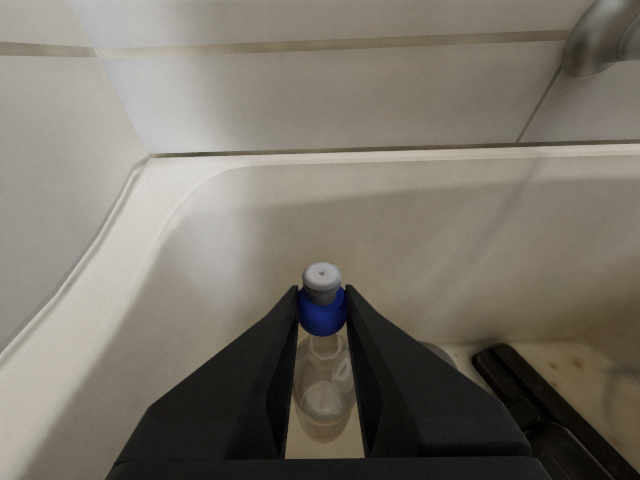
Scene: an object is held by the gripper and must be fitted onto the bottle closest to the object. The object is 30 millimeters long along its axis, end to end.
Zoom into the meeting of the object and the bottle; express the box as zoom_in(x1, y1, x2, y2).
zoom_in(260, 250, 400, 390)
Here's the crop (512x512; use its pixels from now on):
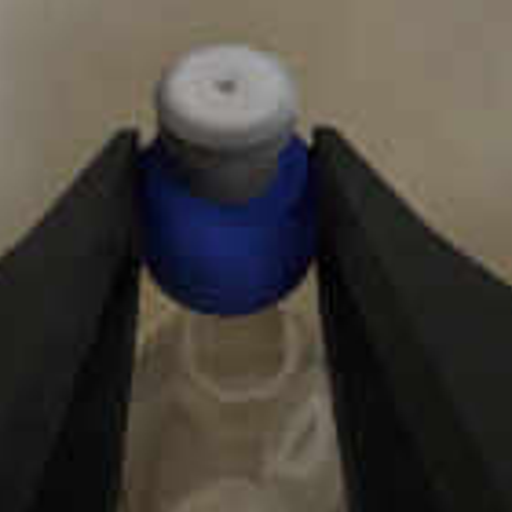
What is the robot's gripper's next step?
Swing the object's back end 6° toward the camera, pivoting on its bottom. Shift the object 2.4 mm right and 2.2 mm toward the camera. Then guide it straight on.
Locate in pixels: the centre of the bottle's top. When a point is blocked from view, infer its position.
(240, 338)
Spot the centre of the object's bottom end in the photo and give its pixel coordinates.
(227, 233)
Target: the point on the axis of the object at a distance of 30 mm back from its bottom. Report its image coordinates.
(225, 87)
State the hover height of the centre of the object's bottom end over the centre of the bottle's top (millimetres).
30.7 mm
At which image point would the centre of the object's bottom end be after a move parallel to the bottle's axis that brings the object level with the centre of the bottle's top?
(226, 325)
